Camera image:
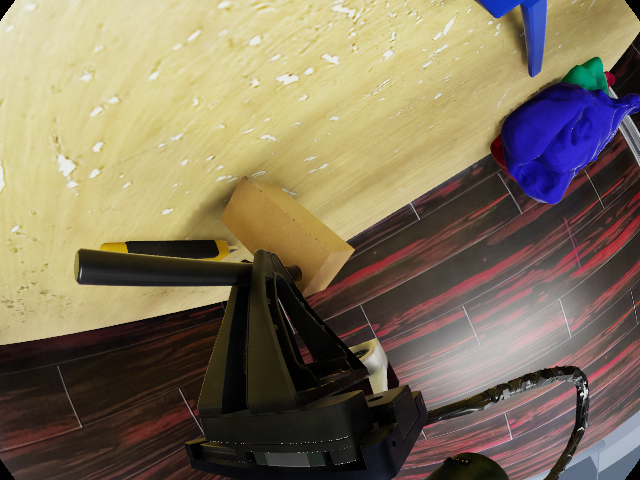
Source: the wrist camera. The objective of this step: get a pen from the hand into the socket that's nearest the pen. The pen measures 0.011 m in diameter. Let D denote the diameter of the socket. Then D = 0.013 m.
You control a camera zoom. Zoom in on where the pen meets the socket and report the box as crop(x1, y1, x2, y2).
crop(270, 230, 370, 330)
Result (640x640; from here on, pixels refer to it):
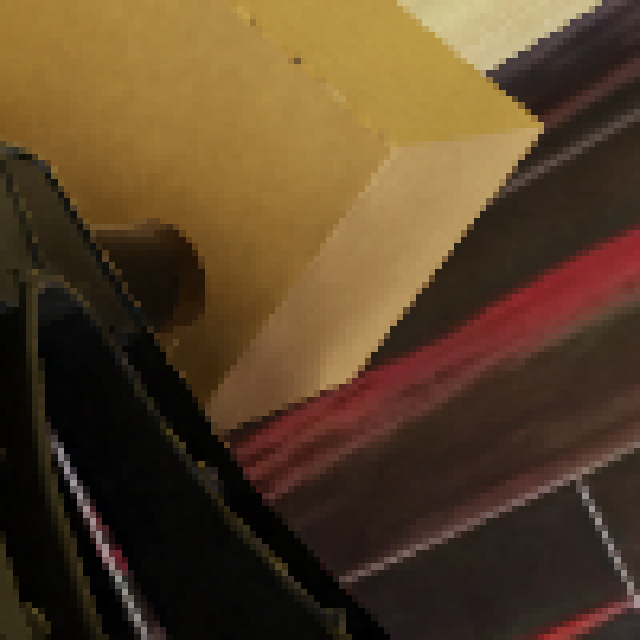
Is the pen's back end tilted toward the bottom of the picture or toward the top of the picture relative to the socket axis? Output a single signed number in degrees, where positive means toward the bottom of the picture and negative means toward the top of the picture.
-7.2
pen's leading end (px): (136, 286)
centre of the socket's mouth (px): (148, 284)
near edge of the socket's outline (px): (205, 271)
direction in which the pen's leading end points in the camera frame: [0.46, 0.11, 0.88]
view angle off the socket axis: 32.4 degrees
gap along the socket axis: 4 mm
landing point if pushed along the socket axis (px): (156, 281)
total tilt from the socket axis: 7.2 degrees
